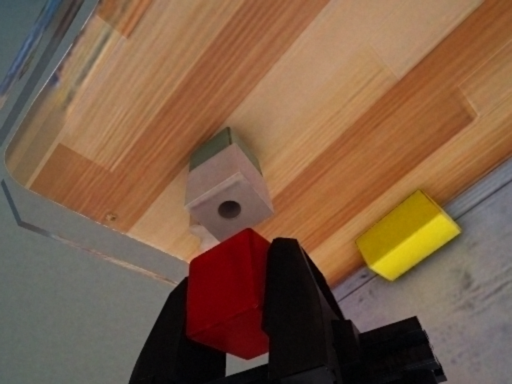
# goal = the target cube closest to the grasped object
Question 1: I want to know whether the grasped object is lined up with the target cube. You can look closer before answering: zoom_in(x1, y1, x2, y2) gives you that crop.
zoom_in(130, 114, 400, 384)
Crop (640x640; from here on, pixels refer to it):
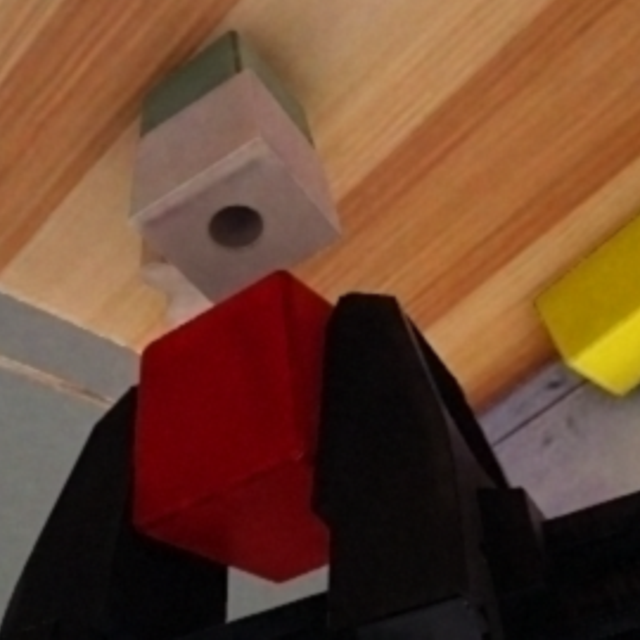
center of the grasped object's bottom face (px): [272, 347]
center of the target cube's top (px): [238, 231]
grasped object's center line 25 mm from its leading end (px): [284, 500]
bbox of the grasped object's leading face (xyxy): [138, 260, 398, 415]
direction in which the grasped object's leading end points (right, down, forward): [-0.09, -0.69, 0.72]
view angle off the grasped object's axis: 56 degrees
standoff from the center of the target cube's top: 29 mm
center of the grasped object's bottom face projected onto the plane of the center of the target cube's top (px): [256, 233]
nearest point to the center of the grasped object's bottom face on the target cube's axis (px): [251, 345]
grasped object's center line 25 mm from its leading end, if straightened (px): [291, 484]

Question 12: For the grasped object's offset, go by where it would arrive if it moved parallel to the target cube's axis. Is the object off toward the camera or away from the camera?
away from the camera

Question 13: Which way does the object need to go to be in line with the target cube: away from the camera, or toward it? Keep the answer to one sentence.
It needs to go toward the camera.

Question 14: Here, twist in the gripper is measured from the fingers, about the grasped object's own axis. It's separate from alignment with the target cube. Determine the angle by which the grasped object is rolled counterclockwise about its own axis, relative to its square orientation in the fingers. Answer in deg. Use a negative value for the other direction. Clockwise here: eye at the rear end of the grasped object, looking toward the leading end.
6

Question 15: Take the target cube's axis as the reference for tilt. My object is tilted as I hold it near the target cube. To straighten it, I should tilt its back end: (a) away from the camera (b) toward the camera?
b

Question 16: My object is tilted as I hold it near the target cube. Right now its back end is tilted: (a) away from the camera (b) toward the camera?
a

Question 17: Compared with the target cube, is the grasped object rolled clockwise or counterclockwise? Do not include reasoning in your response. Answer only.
counterclockwise

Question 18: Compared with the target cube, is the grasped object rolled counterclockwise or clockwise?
counterclockwise

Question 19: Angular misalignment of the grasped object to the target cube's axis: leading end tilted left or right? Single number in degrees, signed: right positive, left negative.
3

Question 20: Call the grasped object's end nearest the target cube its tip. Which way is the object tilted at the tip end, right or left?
Right
